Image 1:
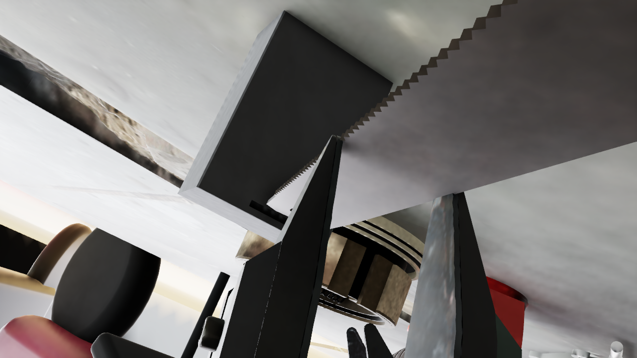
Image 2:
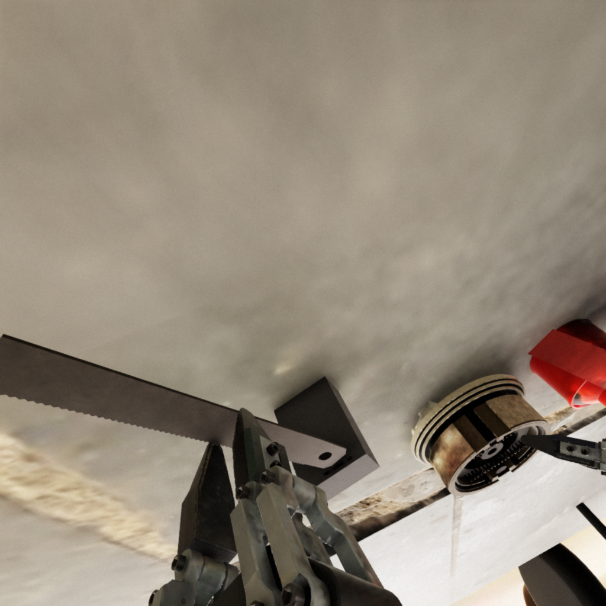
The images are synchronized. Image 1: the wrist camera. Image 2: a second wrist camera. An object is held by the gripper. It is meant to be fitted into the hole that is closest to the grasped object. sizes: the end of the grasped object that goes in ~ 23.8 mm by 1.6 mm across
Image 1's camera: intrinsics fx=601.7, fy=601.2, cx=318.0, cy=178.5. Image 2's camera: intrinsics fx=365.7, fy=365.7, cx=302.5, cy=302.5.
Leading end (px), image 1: (293,216)
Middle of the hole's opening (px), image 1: (278,217)
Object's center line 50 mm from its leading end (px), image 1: (325,200)
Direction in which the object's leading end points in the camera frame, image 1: [-0.23, 0.15, 0.96]
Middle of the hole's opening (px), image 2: (337,466)
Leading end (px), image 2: (338,458)
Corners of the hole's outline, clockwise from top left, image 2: (323,473), (351,455), (352,458), (324,476)
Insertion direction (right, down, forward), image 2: [0.46, 0.60, 0.65]
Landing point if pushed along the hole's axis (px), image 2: (340,460)
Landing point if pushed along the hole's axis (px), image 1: (288,217)
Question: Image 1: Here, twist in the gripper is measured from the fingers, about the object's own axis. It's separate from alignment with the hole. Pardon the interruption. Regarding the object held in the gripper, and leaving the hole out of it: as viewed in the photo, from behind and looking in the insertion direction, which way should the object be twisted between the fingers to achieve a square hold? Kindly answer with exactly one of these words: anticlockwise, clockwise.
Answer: anticlockwise
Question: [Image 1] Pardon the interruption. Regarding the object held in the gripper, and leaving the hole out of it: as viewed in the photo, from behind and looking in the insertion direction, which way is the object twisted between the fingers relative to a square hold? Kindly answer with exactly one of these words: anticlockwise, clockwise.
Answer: clockwise
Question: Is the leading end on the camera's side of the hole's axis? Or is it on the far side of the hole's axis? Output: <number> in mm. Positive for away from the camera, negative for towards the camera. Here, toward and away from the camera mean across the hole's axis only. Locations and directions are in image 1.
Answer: 4.1
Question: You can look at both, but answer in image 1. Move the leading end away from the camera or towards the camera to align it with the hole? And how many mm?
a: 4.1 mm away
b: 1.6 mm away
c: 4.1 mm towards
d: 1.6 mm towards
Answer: c
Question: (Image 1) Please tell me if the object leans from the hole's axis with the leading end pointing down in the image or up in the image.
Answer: Down
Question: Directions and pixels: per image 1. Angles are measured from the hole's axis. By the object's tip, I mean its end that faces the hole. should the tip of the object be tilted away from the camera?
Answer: no
